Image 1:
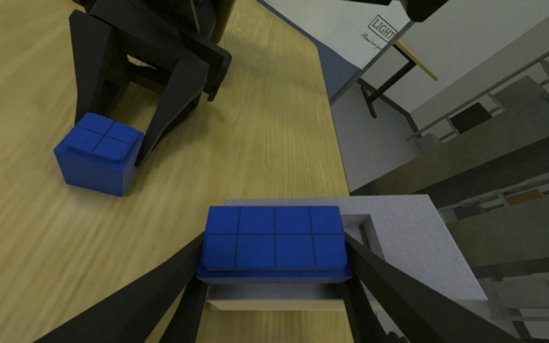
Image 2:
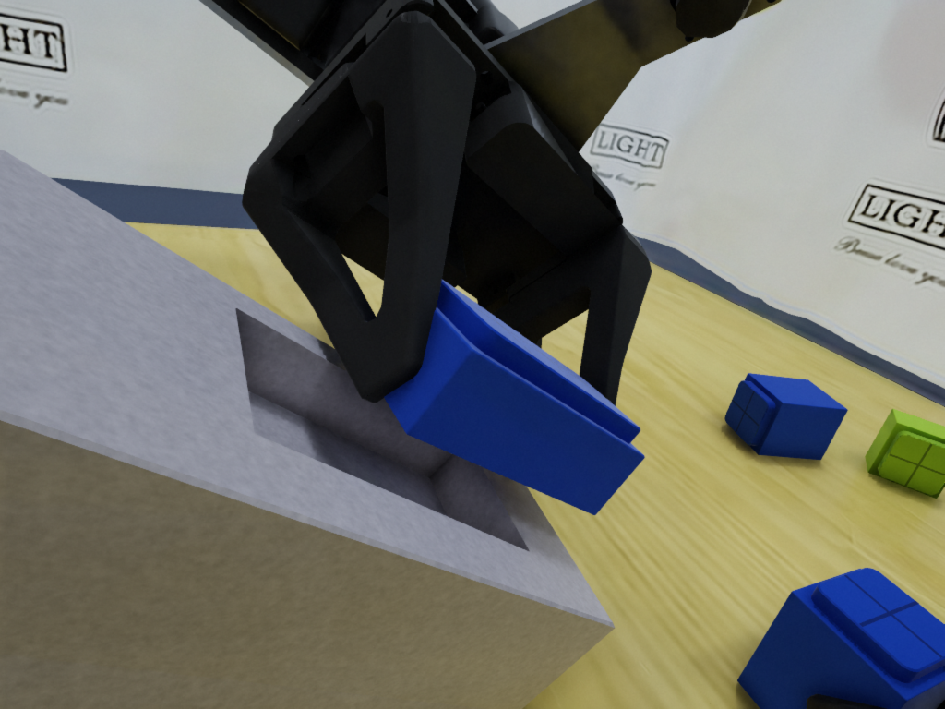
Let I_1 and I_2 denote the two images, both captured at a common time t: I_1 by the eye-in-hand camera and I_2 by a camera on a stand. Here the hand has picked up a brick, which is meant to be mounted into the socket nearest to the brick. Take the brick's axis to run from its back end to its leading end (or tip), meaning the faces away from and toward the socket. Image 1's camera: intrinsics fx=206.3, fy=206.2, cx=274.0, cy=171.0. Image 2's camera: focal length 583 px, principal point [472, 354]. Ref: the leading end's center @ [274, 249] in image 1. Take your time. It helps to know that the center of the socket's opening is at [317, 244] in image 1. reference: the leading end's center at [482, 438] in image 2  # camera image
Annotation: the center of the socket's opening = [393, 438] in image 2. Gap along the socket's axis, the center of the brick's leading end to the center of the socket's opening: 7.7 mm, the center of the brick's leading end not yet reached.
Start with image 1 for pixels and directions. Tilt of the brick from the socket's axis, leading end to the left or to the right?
left

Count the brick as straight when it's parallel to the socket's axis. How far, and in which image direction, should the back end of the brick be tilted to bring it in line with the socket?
4.4° to the left

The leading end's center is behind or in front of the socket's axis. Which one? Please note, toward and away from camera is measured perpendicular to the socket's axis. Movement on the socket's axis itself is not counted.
in front

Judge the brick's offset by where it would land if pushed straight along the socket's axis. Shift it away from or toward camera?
Away

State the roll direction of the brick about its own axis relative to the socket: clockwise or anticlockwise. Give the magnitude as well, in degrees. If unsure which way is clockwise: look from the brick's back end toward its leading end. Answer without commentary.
anticlockwise, 0.7°

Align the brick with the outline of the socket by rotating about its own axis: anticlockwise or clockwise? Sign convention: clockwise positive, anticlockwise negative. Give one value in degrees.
0.7

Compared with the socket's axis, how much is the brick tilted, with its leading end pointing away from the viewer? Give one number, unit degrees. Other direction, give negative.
4.5

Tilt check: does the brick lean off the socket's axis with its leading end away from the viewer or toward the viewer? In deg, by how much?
away, 4.5°
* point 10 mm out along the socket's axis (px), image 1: [319, 236]
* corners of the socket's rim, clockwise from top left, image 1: [258, 216], [370, 213], [391, 279], [254, 280]
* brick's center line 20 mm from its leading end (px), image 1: [274, 237]
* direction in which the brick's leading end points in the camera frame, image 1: [-0.01, 0.58, 0.81]
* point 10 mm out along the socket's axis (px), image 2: [426, 403]
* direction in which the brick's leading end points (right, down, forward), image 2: [-0.61, 0.78, 0.13]
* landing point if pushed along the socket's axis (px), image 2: [459, 460]
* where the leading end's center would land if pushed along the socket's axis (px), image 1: [274, 254]
